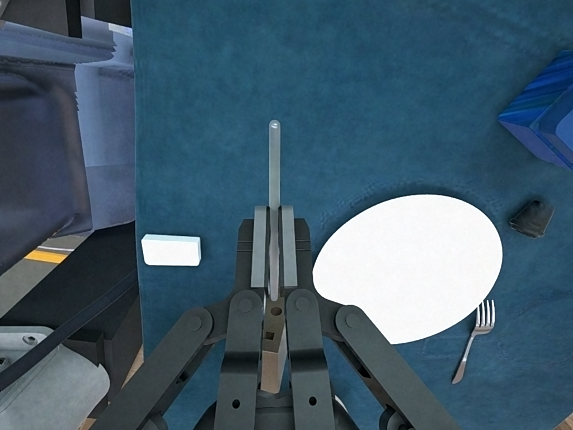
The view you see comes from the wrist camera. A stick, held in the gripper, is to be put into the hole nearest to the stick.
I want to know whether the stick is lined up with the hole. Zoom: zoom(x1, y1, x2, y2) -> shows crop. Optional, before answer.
zoom(220, 250, 320, 350)
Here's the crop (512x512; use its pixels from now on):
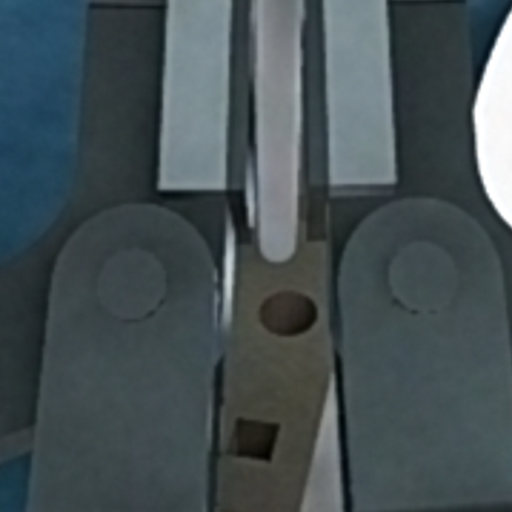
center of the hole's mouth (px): (288, 313)
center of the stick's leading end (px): (277, 246)
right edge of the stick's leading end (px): (295, 245)
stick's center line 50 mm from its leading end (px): (277, 129)
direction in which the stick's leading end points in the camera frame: [-0.04, 0.55, 0.83]
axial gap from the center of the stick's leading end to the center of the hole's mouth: 13.2 mm
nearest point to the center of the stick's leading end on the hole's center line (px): (287, 253)
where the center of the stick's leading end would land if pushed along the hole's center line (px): (278, 306)

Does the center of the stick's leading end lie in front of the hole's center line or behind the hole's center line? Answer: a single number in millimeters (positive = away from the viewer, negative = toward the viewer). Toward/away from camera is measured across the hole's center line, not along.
1.7

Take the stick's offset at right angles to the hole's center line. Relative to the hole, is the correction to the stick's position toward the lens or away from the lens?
Toward the lens

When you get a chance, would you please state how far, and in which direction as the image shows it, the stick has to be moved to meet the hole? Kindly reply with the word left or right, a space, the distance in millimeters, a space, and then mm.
right 1.7 mm

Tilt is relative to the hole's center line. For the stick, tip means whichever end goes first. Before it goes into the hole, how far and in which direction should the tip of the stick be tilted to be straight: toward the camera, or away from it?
28.9° toward the camera

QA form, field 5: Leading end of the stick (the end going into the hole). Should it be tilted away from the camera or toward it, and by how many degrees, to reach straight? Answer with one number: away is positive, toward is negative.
-28.9°

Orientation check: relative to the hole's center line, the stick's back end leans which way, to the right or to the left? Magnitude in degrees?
right, 0.3°

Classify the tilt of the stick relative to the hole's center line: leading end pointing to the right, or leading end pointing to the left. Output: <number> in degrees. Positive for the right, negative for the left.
-0.3
